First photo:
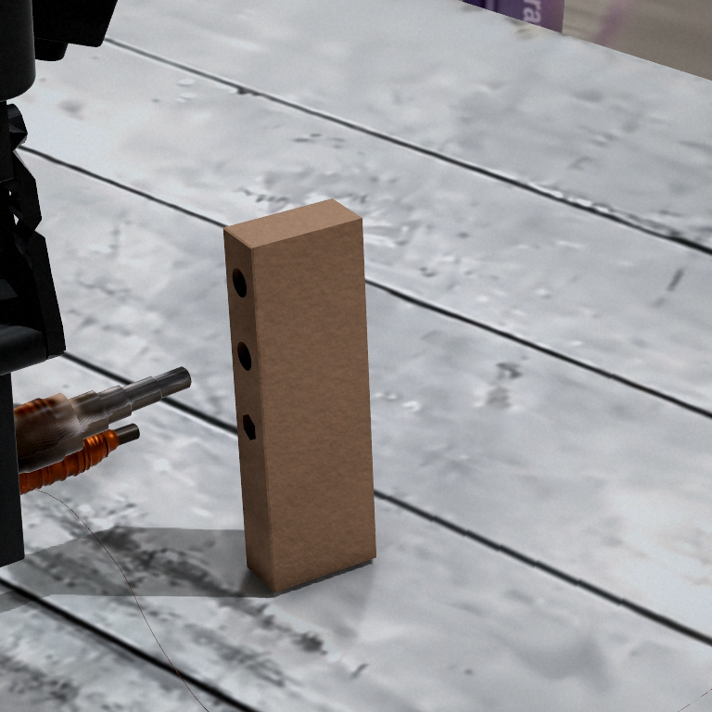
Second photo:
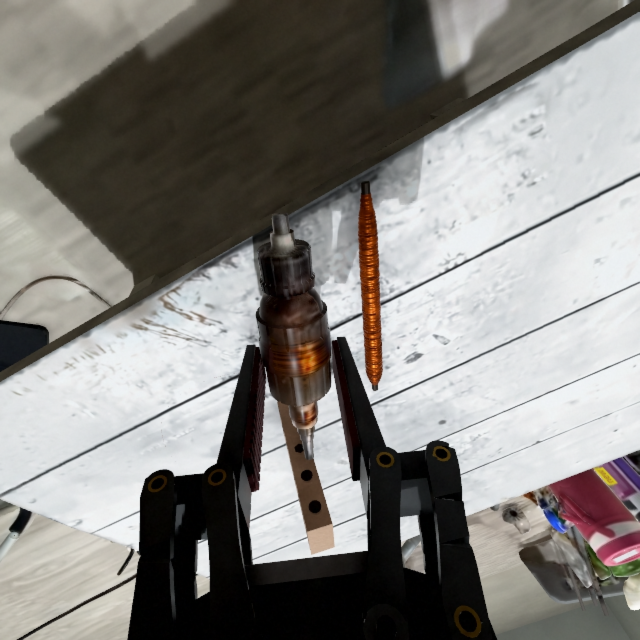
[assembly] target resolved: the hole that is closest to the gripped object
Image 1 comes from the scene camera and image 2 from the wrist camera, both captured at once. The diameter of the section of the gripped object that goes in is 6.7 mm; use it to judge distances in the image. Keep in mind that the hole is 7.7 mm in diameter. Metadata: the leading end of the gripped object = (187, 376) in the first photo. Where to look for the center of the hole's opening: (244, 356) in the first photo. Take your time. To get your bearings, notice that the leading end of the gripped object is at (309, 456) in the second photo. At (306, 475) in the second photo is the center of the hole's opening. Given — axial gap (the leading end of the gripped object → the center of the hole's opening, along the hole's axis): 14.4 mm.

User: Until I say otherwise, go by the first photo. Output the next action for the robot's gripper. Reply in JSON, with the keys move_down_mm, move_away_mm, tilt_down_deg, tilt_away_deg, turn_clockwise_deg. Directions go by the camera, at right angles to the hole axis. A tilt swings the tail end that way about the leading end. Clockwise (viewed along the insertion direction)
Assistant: {"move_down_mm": -0.8, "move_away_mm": -4.8, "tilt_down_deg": -5, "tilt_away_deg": -4, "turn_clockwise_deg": 0}
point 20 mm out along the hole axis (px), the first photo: (173, 376)
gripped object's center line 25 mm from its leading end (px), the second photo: (306, 428)
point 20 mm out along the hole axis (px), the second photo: (303, 457)
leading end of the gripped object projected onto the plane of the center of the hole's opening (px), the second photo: (311, 469)
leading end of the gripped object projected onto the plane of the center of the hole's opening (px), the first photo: (238, 361)
